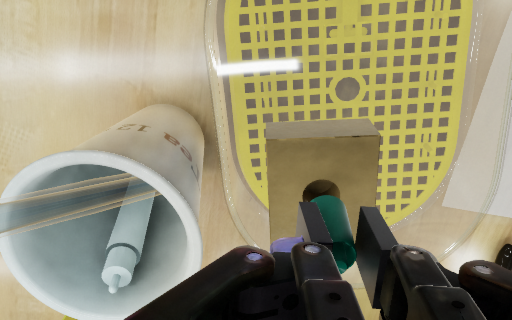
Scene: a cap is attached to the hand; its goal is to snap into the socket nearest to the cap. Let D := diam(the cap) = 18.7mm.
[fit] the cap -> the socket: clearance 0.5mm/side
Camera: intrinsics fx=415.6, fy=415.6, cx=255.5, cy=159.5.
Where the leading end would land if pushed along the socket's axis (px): [318, 184]
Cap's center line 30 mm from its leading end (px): [335, 256]
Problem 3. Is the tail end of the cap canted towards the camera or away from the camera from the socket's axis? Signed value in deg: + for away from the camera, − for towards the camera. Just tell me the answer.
4
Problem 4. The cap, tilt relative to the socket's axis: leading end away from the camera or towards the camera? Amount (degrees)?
Towards, 4°
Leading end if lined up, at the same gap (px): [328, 226]
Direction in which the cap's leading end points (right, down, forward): [0.02, -0.46, 0.89]
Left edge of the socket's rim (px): [302, 200]
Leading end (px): [325, 212]
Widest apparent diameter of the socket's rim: 38 px
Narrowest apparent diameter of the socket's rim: 33 px
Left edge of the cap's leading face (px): [304, 217]
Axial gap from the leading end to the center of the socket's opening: 28.4 mm
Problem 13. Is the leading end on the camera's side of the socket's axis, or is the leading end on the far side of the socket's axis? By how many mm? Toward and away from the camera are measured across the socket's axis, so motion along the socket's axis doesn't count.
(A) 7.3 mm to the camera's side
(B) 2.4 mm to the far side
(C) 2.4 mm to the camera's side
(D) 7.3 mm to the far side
A
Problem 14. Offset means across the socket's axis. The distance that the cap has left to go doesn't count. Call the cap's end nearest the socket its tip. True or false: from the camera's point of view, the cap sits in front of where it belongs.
True
